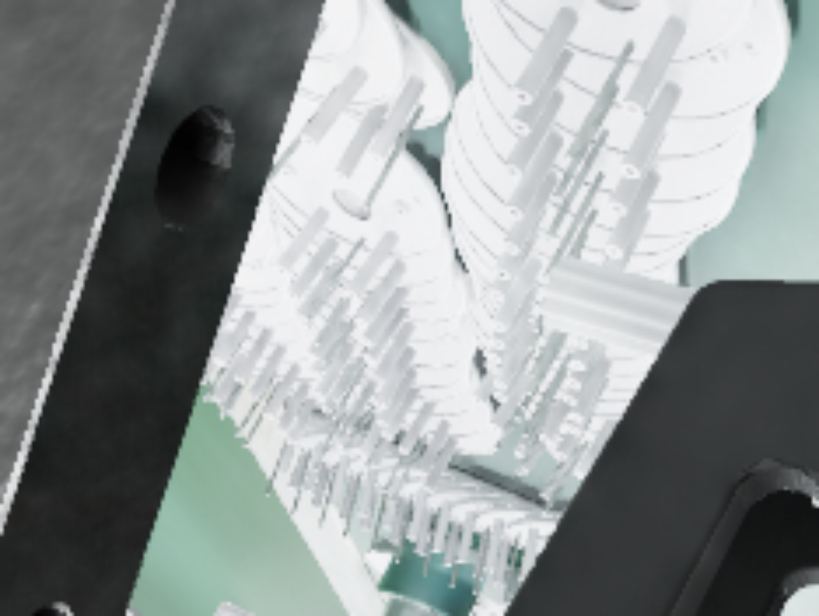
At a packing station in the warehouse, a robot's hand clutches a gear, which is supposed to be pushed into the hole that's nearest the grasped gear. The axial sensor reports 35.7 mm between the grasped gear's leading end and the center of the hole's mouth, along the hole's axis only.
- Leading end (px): x=556, y=290
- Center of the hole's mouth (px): x=195, y=168
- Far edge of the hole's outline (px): x=226, y=178
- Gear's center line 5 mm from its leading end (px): x=614, y=306
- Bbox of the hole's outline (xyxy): [155, 105, 232, 229]
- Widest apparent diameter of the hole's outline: 128 px
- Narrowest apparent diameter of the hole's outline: 68 px
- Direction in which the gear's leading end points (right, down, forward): [-0.94, -0.24, 0.25]
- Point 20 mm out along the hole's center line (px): x=398, y=237
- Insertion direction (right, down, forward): [-0.92, -0.30, 0.25]
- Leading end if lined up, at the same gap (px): x=567, y=295
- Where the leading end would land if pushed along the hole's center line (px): x=176, y=161

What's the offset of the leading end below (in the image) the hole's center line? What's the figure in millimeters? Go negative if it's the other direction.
0.0

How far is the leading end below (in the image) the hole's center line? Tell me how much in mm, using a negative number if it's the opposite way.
0.0

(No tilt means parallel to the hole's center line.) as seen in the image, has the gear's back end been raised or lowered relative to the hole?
it's been raised.

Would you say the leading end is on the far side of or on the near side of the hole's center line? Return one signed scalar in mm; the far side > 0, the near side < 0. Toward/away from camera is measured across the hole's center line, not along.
-3.2

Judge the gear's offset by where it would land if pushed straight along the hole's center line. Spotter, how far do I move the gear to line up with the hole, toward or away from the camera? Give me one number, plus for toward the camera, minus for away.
-3.2 mm
